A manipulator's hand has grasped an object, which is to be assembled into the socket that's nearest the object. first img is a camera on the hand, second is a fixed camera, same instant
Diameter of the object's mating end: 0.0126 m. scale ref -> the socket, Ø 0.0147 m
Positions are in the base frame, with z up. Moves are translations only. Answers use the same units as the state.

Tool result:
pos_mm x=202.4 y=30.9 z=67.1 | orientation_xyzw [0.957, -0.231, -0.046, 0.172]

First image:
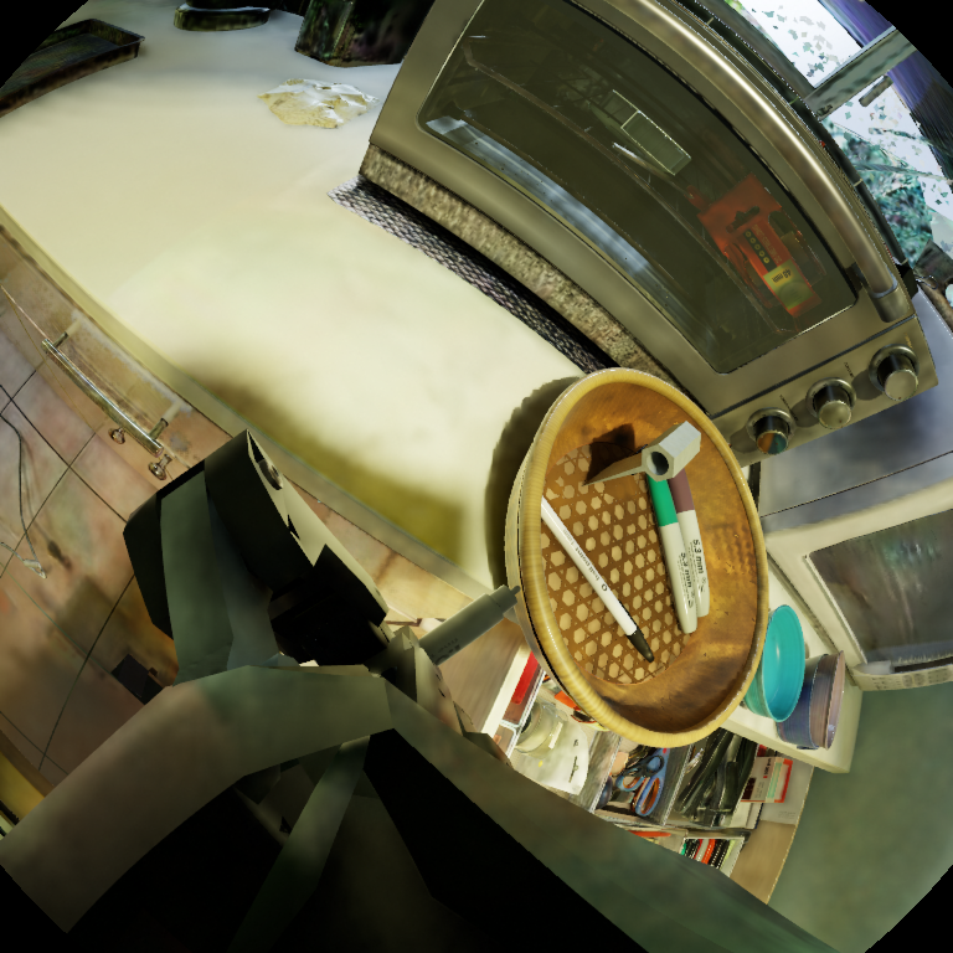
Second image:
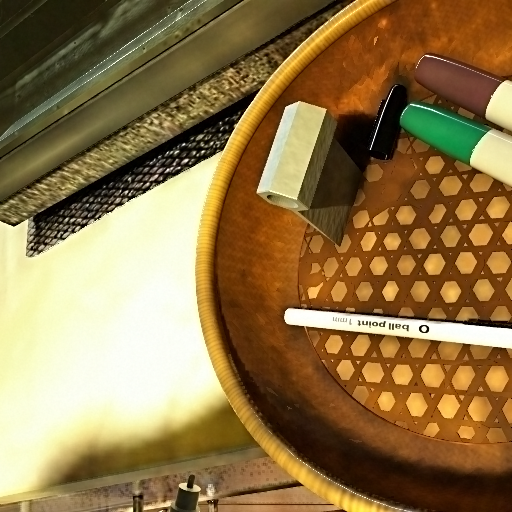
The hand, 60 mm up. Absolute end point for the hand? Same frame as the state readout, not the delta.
x=202.4 y=30.9 z=127.1
